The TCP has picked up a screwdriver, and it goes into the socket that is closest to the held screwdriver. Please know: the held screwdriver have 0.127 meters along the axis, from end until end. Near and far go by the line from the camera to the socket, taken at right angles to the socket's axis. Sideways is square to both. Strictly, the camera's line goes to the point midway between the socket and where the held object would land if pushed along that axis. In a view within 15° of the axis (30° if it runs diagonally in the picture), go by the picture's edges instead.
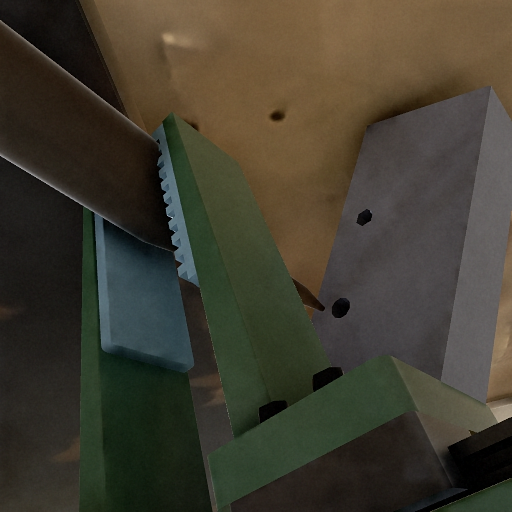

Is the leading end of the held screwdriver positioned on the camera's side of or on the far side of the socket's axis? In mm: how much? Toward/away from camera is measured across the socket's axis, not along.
5.3 mm to the far side

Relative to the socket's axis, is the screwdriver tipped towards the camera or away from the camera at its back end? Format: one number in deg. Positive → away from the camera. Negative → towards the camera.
-1

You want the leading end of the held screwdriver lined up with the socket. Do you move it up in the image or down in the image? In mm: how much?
3.6 mm up

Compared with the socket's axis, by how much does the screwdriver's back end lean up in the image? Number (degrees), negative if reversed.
0
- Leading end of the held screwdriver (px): [322, 308]
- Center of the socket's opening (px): [340, 307]
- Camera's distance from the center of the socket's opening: 15.5 cm
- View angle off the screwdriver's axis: 45°
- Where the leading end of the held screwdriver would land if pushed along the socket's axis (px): [324, 310]
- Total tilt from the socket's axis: 1°
